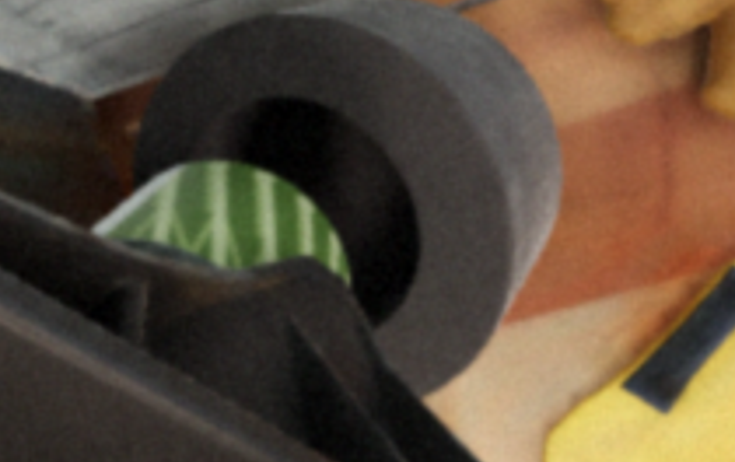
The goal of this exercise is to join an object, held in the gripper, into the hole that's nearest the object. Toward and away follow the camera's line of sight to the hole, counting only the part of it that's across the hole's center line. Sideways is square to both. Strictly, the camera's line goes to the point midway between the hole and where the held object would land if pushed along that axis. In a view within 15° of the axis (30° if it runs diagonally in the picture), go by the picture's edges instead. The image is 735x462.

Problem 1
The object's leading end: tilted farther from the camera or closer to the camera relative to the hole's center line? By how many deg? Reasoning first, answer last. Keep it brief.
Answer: Leading end at (225, 276)
10 mm back along its center line: (214, 293)
If it were straight, that would be at (204, 291)
The difference has a component of 6.2 px closer to the camera
At about 2.82 px/mm, that's 6.2 / 2.82 = 2.2 mm
Its back end leans asin(2.2 / 10) = 13° that way, so its leading end points farther from the camera
=> Farther, 13°
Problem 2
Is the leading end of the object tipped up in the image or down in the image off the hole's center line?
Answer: Up
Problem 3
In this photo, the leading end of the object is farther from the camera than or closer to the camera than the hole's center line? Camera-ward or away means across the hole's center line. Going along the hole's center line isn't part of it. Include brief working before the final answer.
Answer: Leading end at (225, 276), hole at (288, 224)
Gap along the axis ≈ 14.0 mm
Pushed straight in, it lands at (252, 257)
Its miss has a component of 48.8 px farther from the camera
Scale that way ≈ 2.89 px/mm
Offset = 48.8 / 2.89 = 16.9 mm
=> Farther
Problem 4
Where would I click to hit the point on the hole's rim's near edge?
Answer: (388, 155)
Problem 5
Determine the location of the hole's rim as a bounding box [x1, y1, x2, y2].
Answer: [184, 96, 419, 344]
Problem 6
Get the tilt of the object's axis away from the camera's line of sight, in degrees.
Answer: 31°
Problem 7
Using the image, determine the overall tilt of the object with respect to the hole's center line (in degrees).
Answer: 17°
